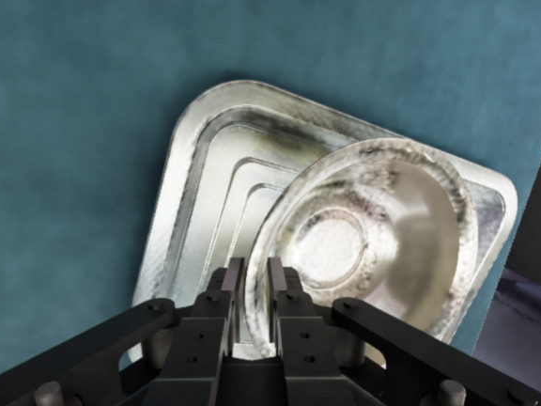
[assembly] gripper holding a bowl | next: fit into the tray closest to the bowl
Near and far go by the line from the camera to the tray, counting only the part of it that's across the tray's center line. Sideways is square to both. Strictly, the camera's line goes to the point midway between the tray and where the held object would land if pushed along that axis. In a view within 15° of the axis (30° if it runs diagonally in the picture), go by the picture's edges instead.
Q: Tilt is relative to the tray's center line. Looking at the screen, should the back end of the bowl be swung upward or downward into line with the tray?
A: downward

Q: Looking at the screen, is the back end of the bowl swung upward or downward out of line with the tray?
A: upward

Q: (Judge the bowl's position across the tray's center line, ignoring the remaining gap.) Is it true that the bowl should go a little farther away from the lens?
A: Yes

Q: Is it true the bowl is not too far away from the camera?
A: Yes

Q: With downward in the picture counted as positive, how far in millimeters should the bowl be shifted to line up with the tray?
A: +5 mm
